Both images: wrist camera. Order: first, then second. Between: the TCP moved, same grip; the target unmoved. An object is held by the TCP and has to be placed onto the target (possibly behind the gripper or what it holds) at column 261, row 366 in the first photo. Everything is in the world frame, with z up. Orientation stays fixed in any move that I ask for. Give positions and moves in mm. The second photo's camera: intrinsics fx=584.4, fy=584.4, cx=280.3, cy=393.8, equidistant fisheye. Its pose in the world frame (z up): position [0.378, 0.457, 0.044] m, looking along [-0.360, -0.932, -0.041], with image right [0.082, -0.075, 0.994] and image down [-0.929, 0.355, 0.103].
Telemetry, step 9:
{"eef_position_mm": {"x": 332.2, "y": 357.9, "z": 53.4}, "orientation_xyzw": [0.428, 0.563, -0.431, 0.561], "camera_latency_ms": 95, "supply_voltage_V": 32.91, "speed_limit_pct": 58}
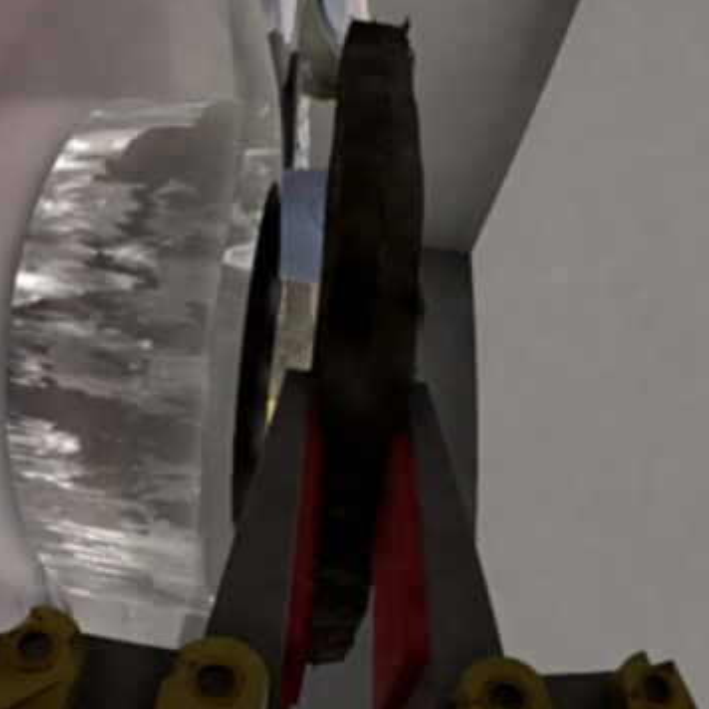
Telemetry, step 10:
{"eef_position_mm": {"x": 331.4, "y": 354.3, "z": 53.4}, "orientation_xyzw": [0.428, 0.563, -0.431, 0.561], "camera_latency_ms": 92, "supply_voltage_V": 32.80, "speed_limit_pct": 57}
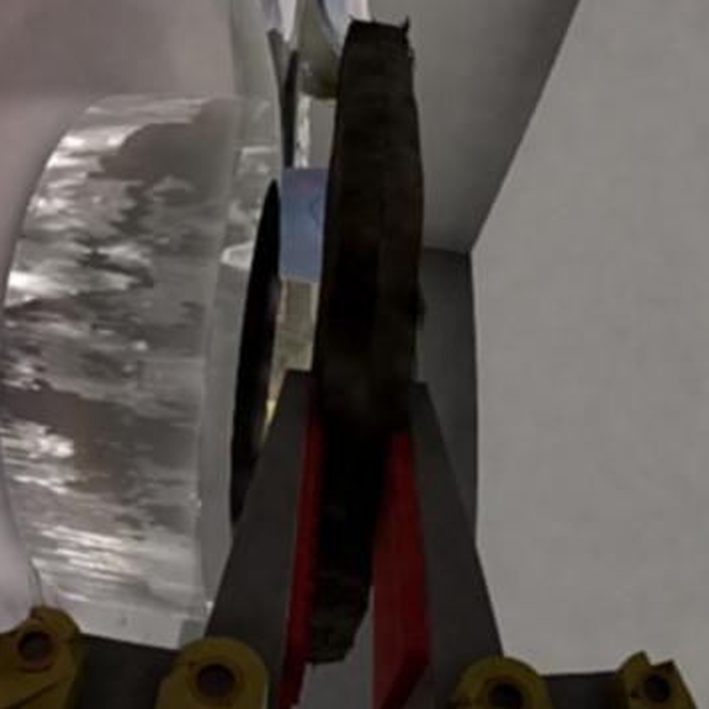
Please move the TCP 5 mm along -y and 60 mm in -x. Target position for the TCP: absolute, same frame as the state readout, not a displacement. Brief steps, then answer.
Now at {"x": 331.4, "y": 354.3, "z": 53.4}
Move by {"x": -60.0, "y": -5.0, "z": 0.0}
x: 331.4 - 60.0 = 271.4
y: 354.3 - 5.0 = 349.3
z: 53.4 + 0.0 = 53.4
=> {"x": 271.4, "y": 349.3, "z": 53.4}
